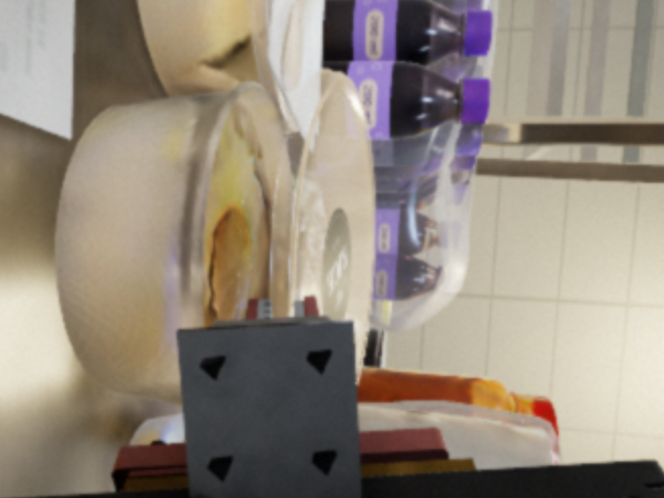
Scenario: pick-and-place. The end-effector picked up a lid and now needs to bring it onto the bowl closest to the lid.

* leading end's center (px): (329, 260)
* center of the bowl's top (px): (259, 256)
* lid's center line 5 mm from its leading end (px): (341, 261)
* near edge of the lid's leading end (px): (269, 257)
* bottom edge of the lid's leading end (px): (322, 437)
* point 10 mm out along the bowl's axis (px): (281, 258)
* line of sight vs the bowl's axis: 74.9°
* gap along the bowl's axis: 32 mm
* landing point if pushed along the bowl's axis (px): (254, 256)
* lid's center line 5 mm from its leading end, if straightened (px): (341, 261)
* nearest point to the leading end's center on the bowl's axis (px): (332, 260)
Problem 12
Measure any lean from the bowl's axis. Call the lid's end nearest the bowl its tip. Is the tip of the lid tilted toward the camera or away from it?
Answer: away
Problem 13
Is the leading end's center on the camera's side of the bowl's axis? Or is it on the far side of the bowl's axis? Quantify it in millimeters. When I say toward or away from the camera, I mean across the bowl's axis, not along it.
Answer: Can't tell exactly from this view: probably between 16 mm to the camera's side and 2 mm to the camera's side. A closer look or another angle would help.
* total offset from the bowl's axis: 8 mm
